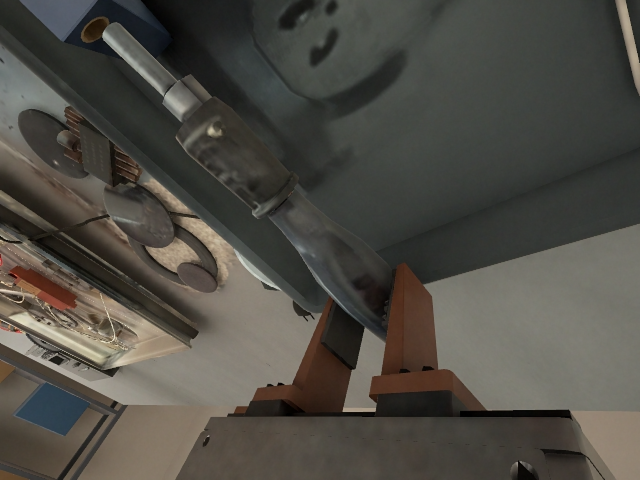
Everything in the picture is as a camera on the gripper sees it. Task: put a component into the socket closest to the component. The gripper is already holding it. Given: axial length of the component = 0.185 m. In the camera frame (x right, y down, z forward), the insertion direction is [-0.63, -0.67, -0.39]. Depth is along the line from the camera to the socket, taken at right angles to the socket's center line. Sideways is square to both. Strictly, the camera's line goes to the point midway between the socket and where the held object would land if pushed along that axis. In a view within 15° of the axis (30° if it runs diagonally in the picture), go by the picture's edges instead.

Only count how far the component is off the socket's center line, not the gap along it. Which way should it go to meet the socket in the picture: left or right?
Left
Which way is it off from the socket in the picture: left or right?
Right
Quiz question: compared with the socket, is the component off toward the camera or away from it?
Toward it
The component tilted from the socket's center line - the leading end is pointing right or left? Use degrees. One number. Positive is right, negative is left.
-1
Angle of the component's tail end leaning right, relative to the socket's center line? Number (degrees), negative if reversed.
1
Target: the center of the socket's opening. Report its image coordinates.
(95, 29)
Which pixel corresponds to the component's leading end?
(110, 30)
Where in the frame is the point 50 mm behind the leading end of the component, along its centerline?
(226, 148)
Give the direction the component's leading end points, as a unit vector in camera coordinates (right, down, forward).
[-0.64, -0.66, -0.40]
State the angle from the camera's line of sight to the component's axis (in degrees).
67°
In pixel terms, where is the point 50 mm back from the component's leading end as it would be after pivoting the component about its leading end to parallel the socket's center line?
(224, 150)
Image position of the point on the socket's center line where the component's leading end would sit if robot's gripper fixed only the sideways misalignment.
(107, 41)
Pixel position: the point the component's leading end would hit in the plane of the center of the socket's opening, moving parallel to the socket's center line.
(98, 17)
